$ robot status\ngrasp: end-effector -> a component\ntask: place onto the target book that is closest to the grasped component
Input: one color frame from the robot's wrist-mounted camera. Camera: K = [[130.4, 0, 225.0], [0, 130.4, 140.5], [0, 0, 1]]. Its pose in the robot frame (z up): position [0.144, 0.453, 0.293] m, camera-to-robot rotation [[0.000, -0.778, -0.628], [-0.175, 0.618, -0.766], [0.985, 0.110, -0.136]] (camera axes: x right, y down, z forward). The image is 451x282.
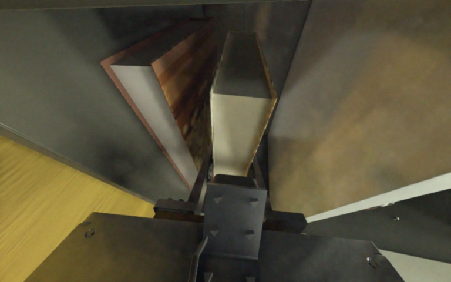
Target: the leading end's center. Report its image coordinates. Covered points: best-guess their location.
[220, 130]
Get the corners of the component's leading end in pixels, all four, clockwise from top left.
[228, 30], [222, 139], [214, 203], [209, 91]
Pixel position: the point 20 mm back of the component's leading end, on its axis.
[232, 132]
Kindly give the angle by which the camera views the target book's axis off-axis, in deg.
76
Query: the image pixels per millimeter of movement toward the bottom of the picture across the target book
0.6
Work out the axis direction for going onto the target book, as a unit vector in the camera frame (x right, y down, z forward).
[-0.98, -0.11, 0.14]
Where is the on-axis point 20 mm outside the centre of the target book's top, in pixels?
[222, 127]
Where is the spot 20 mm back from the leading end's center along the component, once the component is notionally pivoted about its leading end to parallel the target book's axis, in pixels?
[232, 132]
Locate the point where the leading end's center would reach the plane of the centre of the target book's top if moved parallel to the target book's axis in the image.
[209, 129]
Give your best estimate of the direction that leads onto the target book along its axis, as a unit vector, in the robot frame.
[0.00, 0.00, -1.00]
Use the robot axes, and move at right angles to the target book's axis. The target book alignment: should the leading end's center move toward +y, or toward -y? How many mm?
Can't tell exactly from this view: probably between 21 mm -y and 7 mm -y. I'd look again from closer, or from another side.
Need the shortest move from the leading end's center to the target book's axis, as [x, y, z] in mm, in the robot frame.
[-0.4, -13.5, 0.0]
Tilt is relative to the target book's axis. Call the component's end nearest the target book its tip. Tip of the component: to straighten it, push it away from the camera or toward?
Away
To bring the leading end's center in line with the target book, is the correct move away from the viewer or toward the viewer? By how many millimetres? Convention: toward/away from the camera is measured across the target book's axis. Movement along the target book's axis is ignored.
Unclear from this view: probably between 4 mm away and 33 mm away. A closer look or another angle would help.
